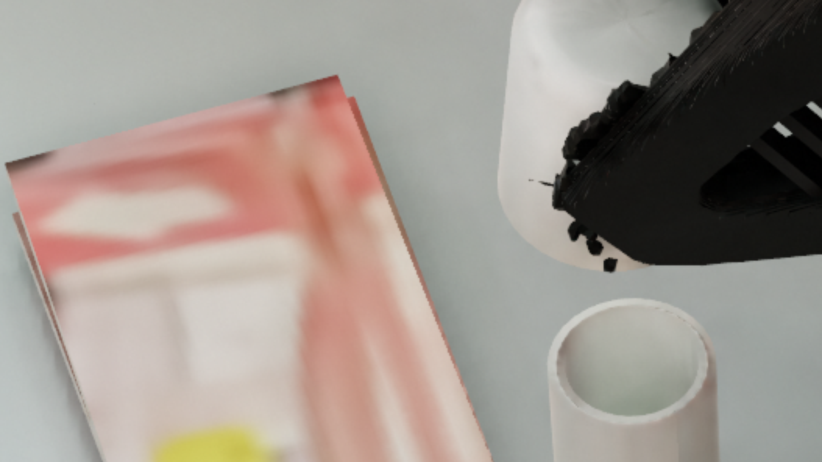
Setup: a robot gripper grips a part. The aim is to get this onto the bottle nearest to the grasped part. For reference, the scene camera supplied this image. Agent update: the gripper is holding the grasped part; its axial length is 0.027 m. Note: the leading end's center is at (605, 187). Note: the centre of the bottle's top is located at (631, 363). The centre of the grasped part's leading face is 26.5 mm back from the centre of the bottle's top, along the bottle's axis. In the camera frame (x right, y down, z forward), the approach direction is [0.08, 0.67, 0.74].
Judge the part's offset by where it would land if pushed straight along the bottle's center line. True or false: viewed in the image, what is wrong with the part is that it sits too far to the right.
False
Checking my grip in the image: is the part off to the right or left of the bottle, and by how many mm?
Left, 1.8 mm
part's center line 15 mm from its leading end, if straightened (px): (600, 96)
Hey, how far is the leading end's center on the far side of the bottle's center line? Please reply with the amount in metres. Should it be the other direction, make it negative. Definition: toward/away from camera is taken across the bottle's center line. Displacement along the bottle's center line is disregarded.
0.0033
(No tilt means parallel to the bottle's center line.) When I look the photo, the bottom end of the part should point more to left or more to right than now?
right
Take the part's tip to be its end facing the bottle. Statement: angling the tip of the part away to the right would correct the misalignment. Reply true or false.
true
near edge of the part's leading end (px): (610, 271)
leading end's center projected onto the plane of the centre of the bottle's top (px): (614, 341)
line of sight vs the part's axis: 40°
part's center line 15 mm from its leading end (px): (616, 96)
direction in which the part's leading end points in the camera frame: [-0.03, 0.66, 0.75]
